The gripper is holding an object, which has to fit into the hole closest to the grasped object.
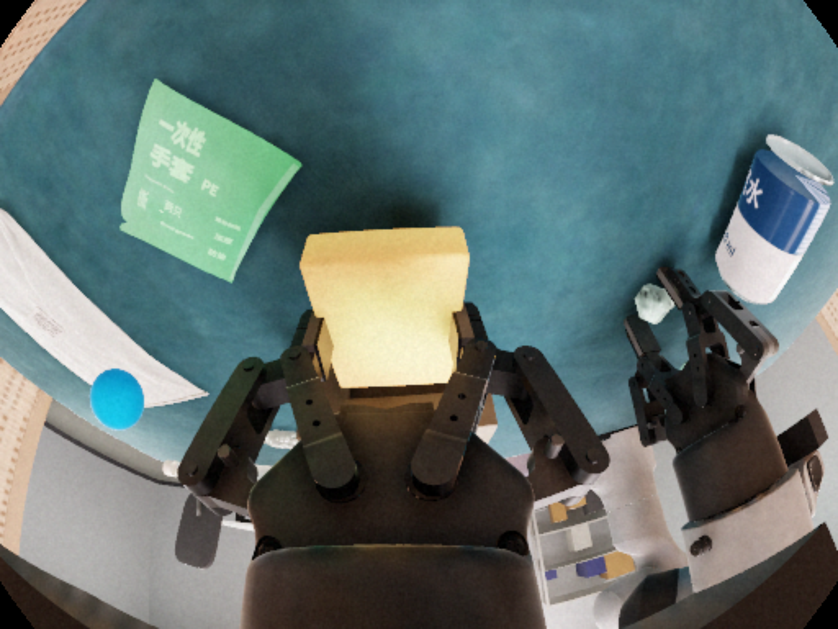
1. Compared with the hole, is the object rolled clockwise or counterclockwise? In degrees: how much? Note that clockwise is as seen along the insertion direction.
1° clockwise
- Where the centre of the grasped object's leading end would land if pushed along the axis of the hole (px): [396, 382]
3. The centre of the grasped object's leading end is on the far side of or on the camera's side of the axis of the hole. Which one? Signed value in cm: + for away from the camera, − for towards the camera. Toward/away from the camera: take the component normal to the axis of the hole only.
-0.24
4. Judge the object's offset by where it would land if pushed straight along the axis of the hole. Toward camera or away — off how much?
2.4 mm toward the camera.
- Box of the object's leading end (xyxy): [340, 355, 450, 388]
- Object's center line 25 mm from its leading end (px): [391, 349]
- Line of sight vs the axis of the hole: 29°
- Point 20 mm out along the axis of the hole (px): [393, 363]
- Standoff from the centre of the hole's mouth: 1.36 cm
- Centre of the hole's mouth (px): [395, 379]
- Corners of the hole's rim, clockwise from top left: [341, 366], [447, 359], [452, 392], [340, 399]
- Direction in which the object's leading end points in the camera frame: [0.01, 0.64, 0.77]
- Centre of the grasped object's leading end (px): [394, 372]
